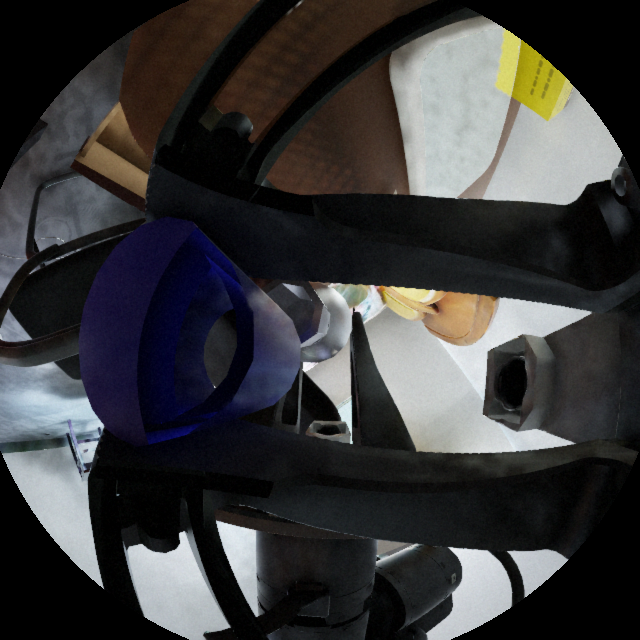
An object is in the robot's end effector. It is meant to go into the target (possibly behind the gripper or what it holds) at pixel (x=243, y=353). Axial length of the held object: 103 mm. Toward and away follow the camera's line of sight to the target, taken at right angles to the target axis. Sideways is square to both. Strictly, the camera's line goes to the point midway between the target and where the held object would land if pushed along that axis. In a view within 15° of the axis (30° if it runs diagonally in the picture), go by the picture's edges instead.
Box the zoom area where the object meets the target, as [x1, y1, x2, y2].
[110, 100, 420, 410]
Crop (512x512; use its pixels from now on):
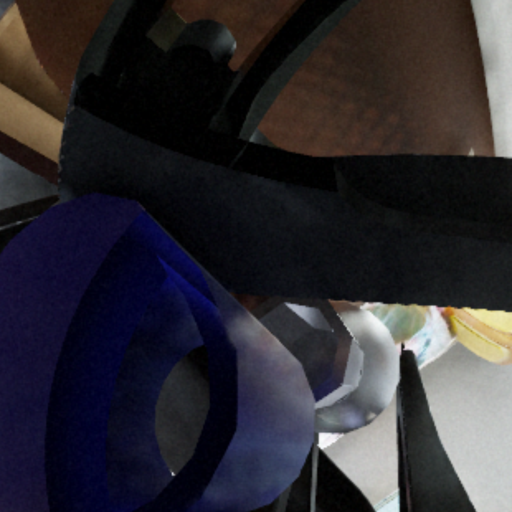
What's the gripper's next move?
Swing the object's tail end 8° toward the bottom of the picture and 4° toward the viewer, pivoting on its leading end. Shift the object 9 mm toward the bottom of the picture. Then push it straight in.
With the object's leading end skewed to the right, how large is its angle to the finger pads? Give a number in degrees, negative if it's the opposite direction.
-1
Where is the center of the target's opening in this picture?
(221, 418)
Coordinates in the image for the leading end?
(290, 349)
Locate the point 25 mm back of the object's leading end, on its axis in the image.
(328, 364)
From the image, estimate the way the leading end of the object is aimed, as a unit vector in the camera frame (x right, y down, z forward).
[-0.12, -0.07, -0.99]
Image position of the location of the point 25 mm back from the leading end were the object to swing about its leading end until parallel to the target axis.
(328, 386)
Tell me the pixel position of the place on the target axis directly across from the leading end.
(248, 424)
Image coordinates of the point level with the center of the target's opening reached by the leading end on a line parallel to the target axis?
(271, 330)
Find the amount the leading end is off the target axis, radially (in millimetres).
9 mm
